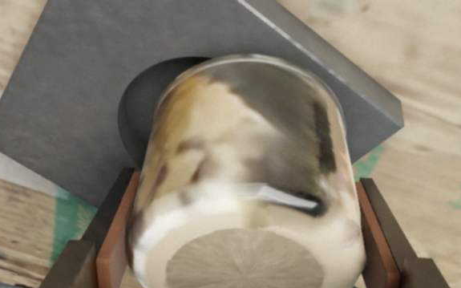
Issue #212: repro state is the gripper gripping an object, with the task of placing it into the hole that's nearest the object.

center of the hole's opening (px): [205, 138]
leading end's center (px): [246, 133]
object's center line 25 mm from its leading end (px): [245, 183]
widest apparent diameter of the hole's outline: 185 px
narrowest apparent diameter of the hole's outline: 140 px
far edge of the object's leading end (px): [227, 195]
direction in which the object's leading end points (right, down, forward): [0.06, -0.69, 0.73]
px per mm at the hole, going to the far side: 1.9
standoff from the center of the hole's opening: 11.3 mm
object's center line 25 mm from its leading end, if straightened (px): [236, 181]
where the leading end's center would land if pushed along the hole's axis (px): [251, 114]
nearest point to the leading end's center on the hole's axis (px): [199, 156]
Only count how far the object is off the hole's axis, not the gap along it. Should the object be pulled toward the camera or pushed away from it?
pushed
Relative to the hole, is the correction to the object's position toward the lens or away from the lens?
Away from the lens
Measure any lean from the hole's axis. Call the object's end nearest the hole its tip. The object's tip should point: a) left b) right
b
